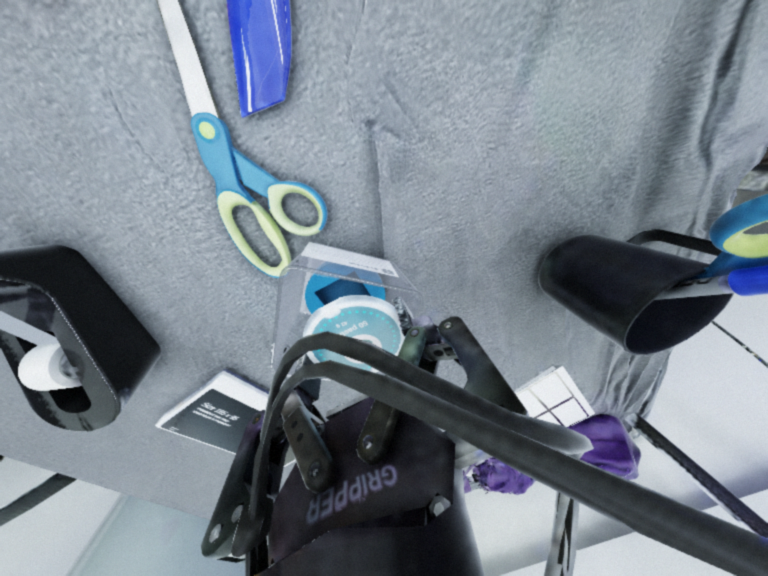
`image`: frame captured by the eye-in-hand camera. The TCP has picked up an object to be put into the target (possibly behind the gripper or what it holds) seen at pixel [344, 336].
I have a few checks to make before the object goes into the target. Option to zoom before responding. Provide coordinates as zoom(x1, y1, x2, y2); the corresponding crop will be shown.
zoom(150, 120, 470, 440)
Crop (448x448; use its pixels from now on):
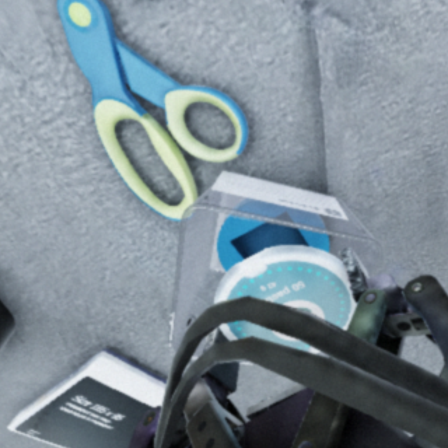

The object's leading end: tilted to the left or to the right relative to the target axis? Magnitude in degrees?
0°

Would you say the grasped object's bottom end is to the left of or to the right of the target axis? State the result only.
Right

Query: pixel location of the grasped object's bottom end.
[289, 305]

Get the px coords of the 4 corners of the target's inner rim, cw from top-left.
[187, 205], [383, 246], [328, 368], [170, 354]

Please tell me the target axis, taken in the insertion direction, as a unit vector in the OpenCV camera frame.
[-0.14, -0.49, 0.86]

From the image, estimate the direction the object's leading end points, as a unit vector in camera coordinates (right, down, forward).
[-0.14, -0.49, 0.86]

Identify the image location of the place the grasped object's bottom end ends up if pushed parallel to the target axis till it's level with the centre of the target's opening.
[289, 303]

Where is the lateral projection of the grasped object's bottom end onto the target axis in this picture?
[271, 304]
